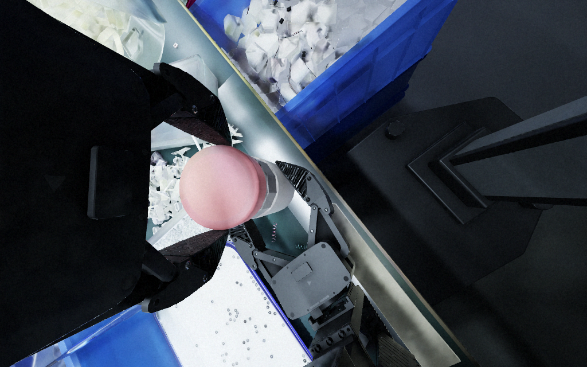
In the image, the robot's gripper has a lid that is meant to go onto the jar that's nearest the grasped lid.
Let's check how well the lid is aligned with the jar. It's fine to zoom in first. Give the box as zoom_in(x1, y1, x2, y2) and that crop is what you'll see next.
zoom_in(170, 100, 310, 240)
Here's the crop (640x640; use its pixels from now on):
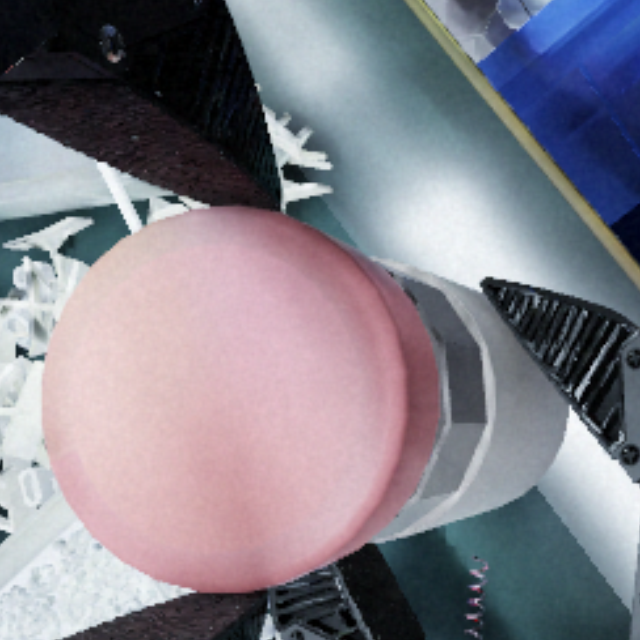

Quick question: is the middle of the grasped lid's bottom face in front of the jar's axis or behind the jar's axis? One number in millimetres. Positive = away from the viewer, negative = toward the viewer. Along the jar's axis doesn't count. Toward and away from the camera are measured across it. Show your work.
Leading end at (274,399), jar at (309,398)
Gap along the axis ≈ 6.5 mm
Pushed straight on, it lands at (290,399)
Its miss has a component of 19.1 px away from the viewer
Scale that way ≈ 3.74 px/mm
Offset = 19.1 / 3.74 = 5.1 mm
Final answer: 5.1

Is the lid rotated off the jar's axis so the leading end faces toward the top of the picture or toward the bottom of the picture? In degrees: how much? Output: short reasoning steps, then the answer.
Leading end at (274,399)
20 mm back along its center line: (229,398)
If it were straight, that would be at (218,397)
The difference has a component of 0.7 px toward the bottom of the picture
At about 4.79 px/mm, that's 0.7 / 4.79 = 0.1 mm
Its rear end leans asin(0.1 / 20) = 0° that way
Final answer: 0°

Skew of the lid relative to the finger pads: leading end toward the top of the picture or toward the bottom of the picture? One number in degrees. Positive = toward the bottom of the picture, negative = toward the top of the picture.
0

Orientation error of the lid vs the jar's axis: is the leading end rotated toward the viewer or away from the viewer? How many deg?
Away, 7°
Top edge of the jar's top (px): (316,246)
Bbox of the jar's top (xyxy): [180, 249, 449, 549]
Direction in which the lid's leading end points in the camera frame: [0.13, 0.03, 0.99]
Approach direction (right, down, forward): [0.26, 0.04, 0.96]
